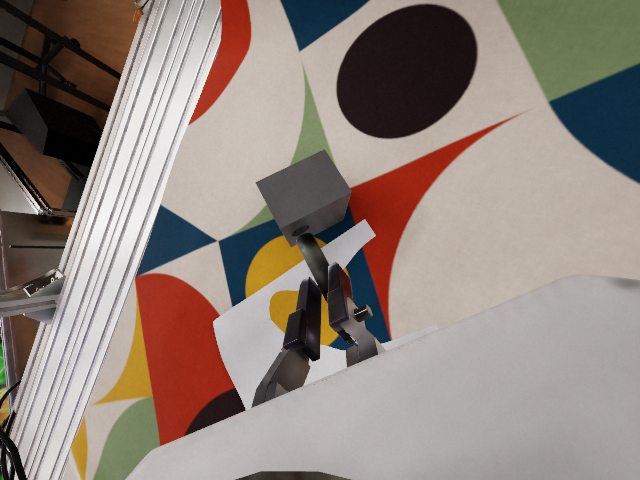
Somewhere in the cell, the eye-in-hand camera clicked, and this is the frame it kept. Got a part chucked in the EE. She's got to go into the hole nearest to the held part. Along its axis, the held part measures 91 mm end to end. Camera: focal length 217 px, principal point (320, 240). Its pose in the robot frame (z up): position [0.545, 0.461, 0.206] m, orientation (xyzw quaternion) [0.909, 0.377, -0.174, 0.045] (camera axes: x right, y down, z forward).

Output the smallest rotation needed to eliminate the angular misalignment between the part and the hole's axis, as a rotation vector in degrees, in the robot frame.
[0, -1, 2]
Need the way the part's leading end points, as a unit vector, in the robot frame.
[-0.97, 0.26, 0.02]
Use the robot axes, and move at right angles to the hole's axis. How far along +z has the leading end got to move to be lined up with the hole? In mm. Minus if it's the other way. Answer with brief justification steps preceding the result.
Move right ≈ 0.2 mm, along [0.22, 0.92, -0.34]
Move to the far side ≈ -1.5 mm, along [-0.08, -0.33, -0.94]
z: 0.2 × -0.34 + -1.5 × -0.94 = 1.3 mm
Answer: 1.3
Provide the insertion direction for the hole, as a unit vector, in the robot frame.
[-0.97, 0.23, 0.00]
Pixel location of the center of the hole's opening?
(300, 230)
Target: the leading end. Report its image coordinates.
(302, 234)
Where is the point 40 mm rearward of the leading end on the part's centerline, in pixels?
(325, 279)
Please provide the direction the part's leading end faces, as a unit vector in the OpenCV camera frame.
[-0.47, -0.86, 0.20]
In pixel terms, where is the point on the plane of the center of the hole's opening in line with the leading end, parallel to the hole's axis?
(300, 231)
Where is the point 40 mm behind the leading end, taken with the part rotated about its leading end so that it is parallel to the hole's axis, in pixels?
(326, 278)
